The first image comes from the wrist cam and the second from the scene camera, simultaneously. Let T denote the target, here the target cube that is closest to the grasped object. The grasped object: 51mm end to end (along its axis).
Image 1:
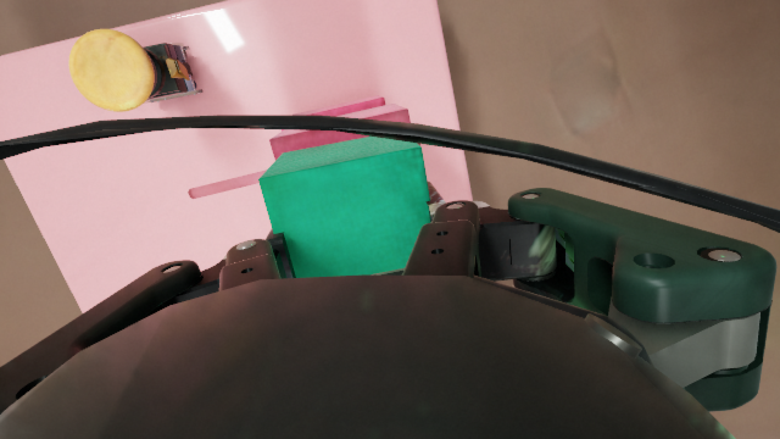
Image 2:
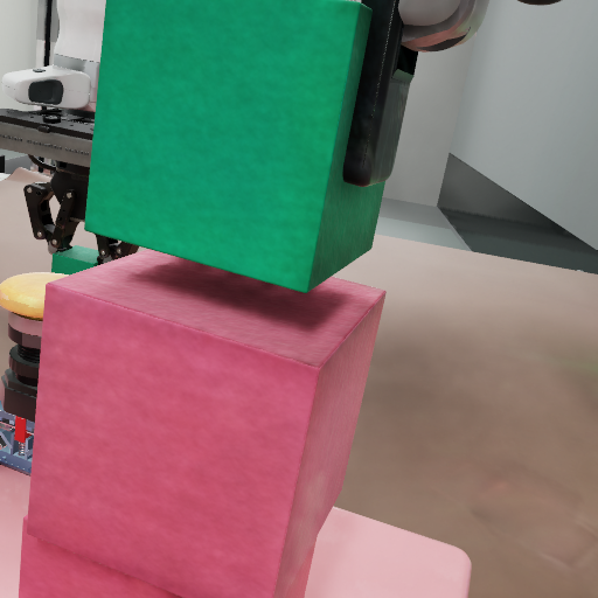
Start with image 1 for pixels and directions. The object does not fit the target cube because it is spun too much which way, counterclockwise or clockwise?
clockwise
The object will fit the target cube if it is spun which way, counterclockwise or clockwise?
counterclockwise
